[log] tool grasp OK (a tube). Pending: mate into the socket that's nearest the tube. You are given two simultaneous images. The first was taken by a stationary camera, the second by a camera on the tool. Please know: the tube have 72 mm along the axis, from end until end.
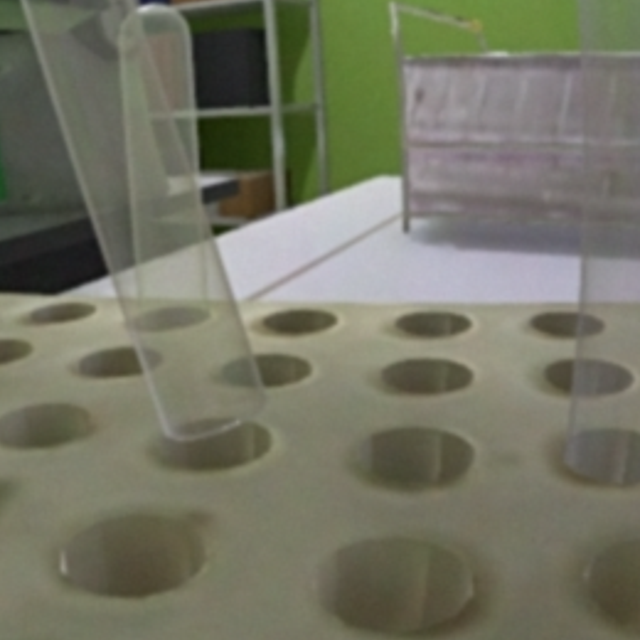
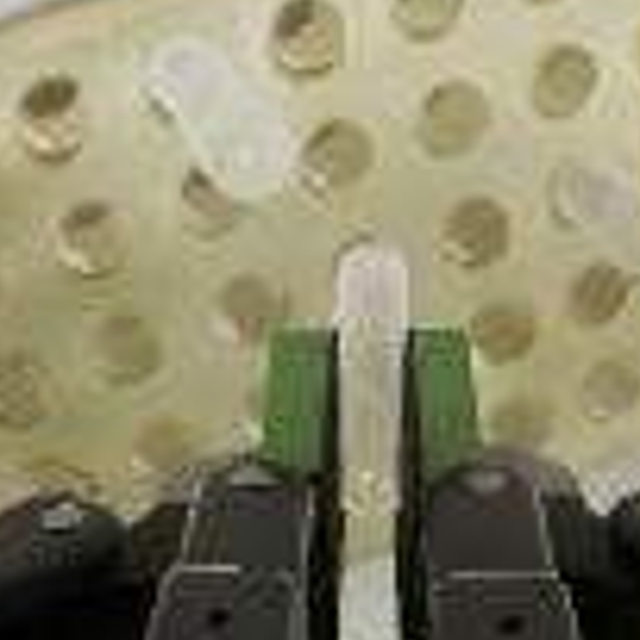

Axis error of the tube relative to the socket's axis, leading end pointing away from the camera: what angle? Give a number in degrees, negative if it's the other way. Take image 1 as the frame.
-10

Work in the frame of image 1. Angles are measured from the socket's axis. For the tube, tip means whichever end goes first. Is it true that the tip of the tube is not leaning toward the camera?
No

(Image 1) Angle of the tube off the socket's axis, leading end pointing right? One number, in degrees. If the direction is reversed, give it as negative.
15

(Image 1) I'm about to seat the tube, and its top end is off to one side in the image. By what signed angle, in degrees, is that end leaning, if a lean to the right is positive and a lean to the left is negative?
-15°

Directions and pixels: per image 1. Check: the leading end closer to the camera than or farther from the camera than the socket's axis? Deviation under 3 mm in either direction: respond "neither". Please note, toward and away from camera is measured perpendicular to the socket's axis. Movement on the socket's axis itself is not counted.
neither
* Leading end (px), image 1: x=217, y=419
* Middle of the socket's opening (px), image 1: x=215, y=442
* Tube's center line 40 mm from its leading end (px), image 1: x=95, y=58
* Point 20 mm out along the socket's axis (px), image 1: x=204, y=259
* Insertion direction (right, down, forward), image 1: [0.07, 0.98, 0.18]
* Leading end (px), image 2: x=372, y=273
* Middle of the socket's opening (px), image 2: x=365, y=268
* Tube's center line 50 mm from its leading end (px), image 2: x=370, y=412
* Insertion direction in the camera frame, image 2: [-0.28, -0.33, 0.90]
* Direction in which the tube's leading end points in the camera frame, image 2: [0.03, -0.34, 0.94]
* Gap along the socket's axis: 2.7 mm
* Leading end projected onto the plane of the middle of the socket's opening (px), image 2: x=367, y=267
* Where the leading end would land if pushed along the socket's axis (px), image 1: x=218, y=442

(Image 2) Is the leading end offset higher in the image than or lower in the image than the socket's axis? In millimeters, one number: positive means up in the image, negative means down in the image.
0.0
